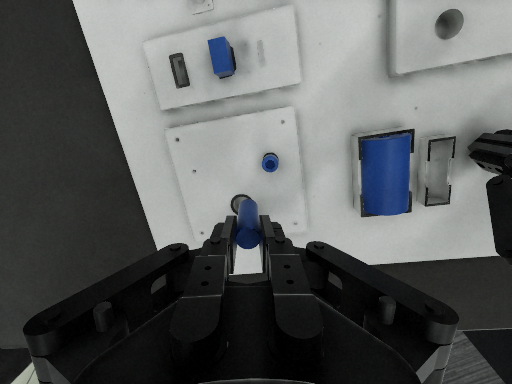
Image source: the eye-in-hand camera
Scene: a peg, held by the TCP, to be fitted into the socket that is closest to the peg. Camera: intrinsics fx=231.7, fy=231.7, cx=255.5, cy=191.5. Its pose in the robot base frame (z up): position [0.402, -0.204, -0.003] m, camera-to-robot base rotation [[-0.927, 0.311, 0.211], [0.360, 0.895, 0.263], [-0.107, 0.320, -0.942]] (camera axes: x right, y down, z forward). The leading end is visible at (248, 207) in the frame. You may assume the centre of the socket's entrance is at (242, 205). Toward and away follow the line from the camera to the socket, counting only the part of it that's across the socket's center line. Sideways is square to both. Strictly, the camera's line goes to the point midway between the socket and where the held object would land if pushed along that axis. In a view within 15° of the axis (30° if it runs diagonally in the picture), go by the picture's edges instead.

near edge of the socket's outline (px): (245, 197)
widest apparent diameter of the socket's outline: 19 px
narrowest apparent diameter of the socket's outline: 17 px
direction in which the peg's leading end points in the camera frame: [-0.02, -0.33, 0.94]
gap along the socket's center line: 15.5 mm
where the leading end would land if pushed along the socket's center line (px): (250, 201)
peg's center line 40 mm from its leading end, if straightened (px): (240, 230)

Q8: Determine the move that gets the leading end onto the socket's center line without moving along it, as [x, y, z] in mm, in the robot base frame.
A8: [8.8, 1.5, 0.0]

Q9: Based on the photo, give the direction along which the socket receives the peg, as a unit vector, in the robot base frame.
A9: [0.00, 0.00, -1.00]

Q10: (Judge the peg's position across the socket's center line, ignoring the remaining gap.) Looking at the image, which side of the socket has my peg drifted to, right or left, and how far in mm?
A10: Right, 5.5 mm

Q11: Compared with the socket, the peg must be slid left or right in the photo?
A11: Left

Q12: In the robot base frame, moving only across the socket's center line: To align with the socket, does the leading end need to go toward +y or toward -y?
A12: +y

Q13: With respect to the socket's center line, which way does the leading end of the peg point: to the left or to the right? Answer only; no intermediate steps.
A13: left

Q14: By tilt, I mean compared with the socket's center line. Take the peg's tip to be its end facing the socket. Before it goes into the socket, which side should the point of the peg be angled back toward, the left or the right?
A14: It should be angled back toward the right.

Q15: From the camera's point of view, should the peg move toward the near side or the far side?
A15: Toward the far side.

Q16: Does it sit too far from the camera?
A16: No.
